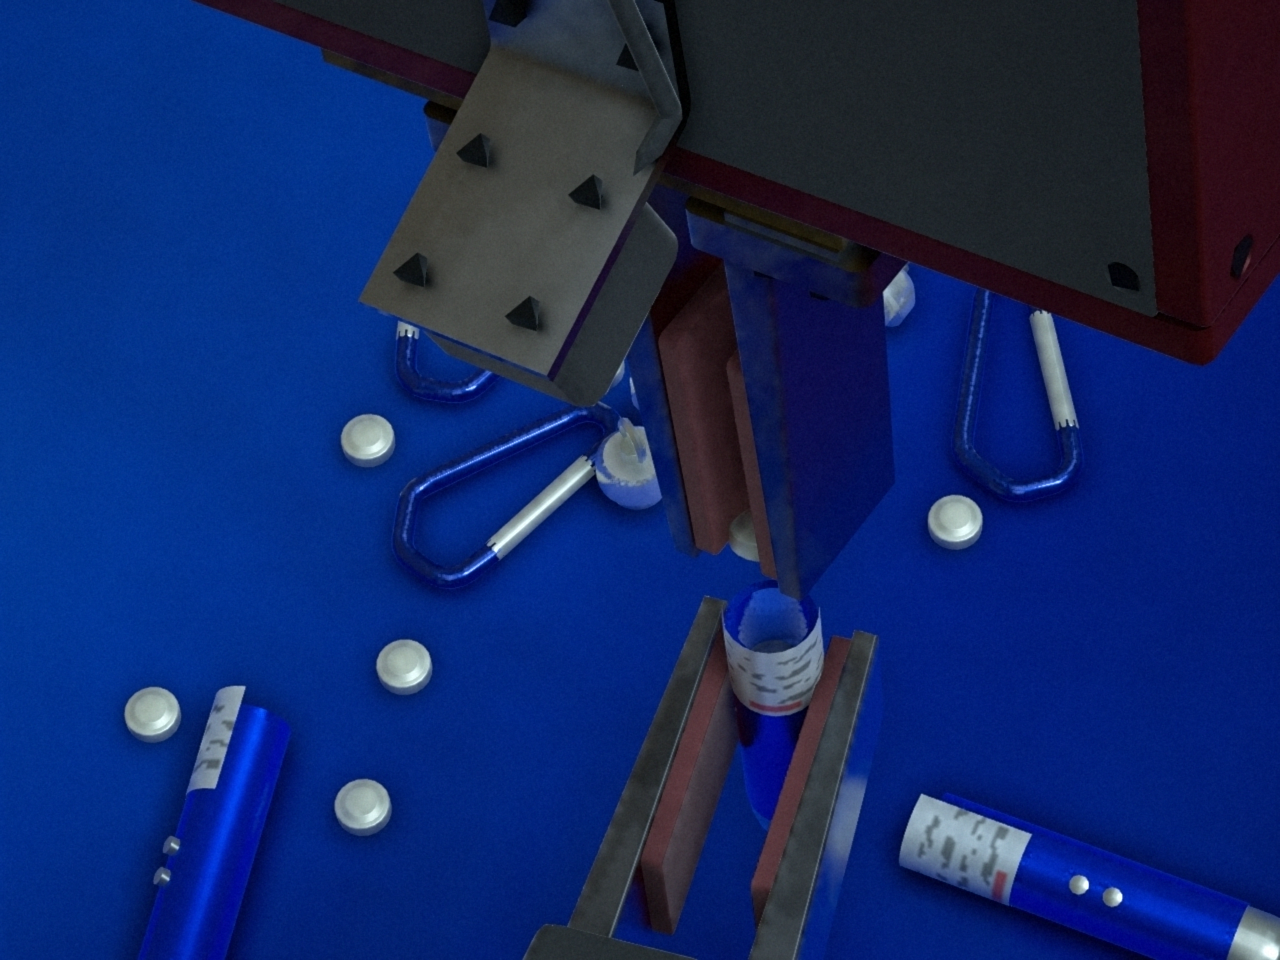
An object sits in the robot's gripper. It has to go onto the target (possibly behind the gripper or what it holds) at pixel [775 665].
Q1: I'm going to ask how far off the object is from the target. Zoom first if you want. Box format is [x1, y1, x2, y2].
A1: [660, 480, 920, 740]
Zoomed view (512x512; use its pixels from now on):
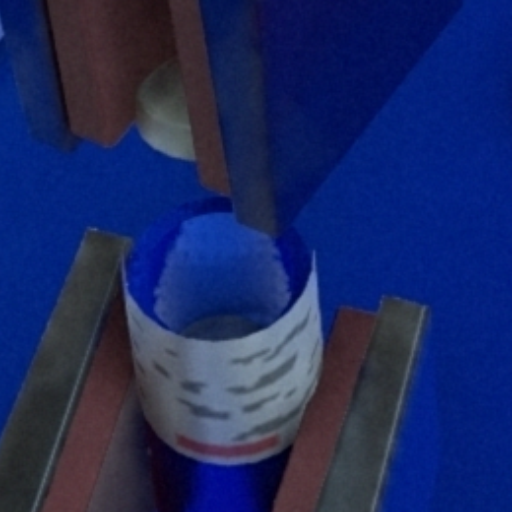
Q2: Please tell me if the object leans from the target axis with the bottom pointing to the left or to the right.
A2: left
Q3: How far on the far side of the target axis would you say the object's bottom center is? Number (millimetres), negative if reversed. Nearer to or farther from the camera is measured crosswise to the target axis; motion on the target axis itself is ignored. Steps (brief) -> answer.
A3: Bottom at (200, 124), target at (227, 364)
Gap along the axis ≈ 31.8 mm
Pushed straight on, it lands at (218, 338)
Its miss has a component of 27.0 px further from the camera
Scale that way ≈ 12.35 px/mm
Offset = 27.0 / 12.35 = 2.2 mm
So: 2.2
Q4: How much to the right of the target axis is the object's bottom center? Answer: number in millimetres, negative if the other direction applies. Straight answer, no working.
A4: -0.5
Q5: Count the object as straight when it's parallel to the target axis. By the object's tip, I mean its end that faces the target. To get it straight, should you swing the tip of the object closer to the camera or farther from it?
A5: farther
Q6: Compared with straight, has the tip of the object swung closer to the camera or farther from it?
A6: closer
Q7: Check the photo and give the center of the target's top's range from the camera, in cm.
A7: 60.4 cm
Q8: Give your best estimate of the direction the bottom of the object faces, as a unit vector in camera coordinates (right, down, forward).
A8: [-0.02, 0.81, 0.58]
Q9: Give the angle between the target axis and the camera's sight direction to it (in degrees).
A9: 27°
